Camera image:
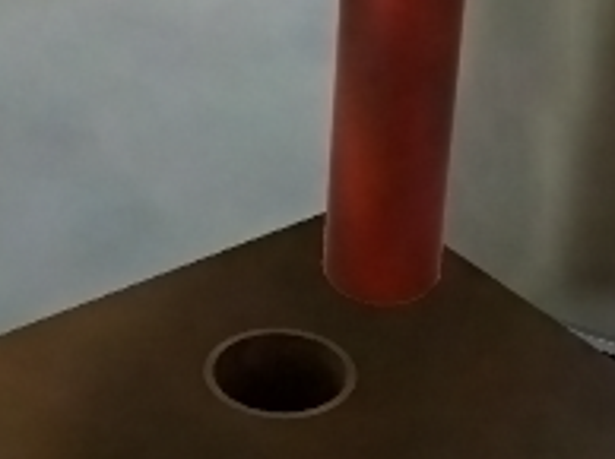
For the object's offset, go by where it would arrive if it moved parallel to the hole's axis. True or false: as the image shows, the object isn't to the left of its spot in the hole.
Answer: True
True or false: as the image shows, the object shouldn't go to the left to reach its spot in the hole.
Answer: False
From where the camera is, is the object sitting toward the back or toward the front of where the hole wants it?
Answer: back
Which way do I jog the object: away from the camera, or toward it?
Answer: toward
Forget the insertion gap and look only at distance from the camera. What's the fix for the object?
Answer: Move it toward the camera.
